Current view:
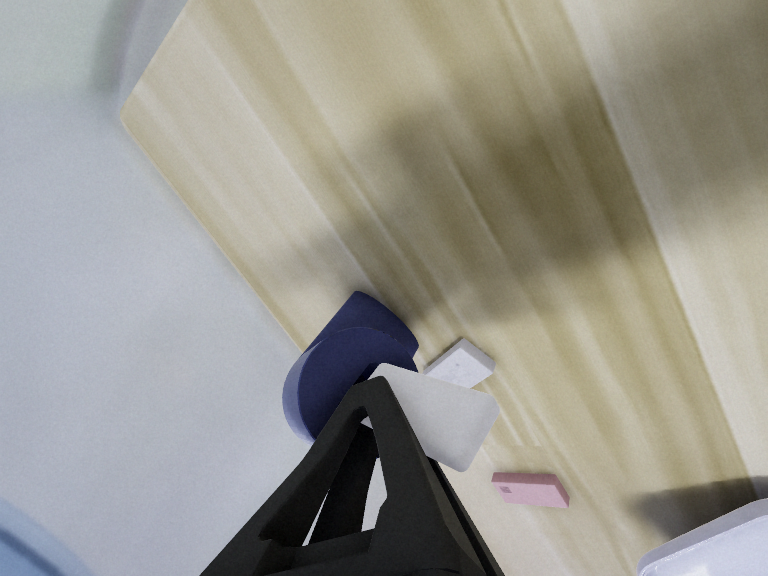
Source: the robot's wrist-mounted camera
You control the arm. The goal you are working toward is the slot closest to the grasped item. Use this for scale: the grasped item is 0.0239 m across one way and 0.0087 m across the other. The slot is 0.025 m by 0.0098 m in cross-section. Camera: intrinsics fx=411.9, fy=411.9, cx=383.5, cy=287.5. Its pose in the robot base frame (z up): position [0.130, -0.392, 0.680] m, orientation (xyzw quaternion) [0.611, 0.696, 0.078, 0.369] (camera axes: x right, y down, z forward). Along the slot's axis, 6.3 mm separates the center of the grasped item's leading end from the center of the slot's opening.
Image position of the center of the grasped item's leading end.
(367, 389)

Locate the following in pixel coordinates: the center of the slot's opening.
(363, 391)

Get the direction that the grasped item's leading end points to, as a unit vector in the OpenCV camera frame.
[-0.66, -0.06, 0.75]

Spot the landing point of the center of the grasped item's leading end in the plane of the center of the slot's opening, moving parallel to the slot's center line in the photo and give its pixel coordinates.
(362, 390)

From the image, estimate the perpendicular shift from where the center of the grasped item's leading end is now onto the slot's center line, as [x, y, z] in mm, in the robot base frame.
[0.3, 0.4, 0.0]

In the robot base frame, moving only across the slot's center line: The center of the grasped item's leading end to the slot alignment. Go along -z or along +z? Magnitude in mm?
0 mm

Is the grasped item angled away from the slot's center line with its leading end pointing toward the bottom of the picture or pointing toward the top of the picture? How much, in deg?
Up, 19.6 degrees

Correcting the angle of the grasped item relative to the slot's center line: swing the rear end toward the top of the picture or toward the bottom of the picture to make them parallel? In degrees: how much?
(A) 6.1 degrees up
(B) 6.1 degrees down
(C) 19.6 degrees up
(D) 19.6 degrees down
C

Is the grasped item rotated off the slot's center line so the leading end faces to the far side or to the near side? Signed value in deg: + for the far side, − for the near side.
-19.9

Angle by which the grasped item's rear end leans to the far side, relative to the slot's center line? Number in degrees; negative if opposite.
+19.9

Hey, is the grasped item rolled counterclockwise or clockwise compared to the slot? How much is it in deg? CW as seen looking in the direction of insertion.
Clockwise, 1.3 degrees

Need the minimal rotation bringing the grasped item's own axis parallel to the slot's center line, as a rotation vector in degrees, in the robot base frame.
[8, -5, 26]

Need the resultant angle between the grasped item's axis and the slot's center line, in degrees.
27.7 degrees
